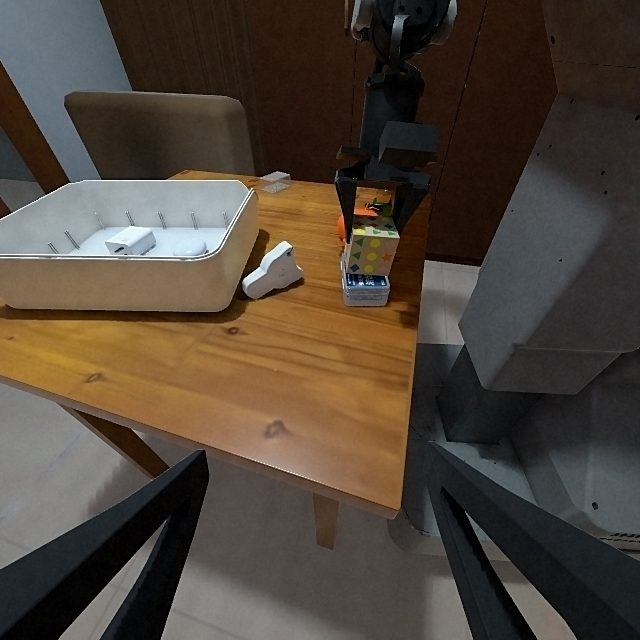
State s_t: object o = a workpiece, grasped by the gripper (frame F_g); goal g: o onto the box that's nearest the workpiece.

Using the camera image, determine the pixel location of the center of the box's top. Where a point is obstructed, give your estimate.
[364, 268]
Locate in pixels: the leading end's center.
[365, 263]
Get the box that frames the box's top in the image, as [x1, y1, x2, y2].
[341, 251, 391, 288]
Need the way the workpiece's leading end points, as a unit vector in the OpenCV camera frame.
[-0.08, 0.71, 0.70]
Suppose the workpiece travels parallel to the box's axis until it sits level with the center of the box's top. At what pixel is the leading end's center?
[364, 268]
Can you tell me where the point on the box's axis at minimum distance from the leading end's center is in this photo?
[364, 263]
